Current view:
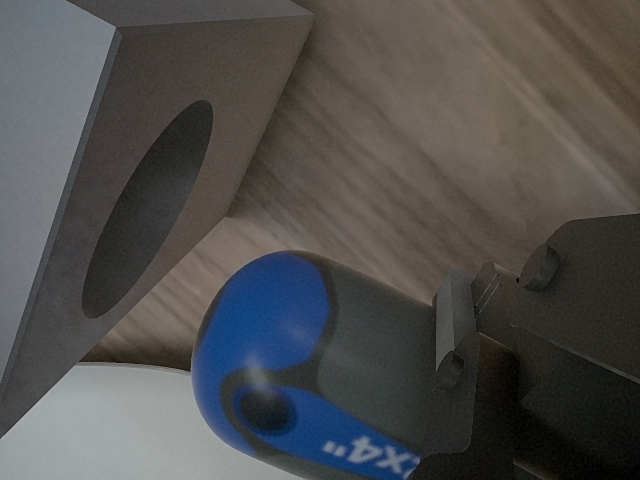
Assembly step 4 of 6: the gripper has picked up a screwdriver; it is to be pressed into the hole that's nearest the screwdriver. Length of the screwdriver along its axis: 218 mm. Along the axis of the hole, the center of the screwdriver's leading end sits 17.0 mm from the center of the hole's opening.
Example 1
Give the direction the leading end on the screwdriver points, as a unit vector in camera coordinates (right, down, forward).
[-0.90, -0.41, -0.11]
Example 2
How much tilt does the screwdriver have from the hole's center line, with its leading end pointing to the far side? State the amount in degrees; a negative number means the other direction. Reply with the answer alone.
-5.1
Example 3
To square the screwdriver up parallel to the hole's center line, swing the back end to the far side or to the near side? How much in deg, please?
5.1° to the near side
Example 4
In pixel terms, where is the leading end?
(203, 316)
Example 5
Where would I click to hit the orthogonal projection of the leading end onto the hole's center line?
(237, 255)
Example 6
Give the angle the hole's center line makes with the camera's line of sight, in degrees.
76.0
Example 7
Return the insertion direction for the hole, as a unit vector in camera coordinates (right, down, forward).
[-0.88, -0.47, -0.01]
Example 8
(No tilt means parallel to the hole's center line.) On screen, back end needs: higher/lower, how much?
Lower, 4.2°
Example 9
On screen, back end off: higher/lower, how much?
Higher, 4.2°
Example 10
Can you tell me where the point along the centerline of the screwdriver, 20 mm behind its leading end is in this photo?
(306, 361)
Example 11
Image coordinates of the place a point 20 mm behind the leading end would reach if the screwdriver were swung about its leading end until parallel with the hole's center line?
(303, 369)
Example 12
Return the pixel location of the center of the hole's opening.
(153, 210)
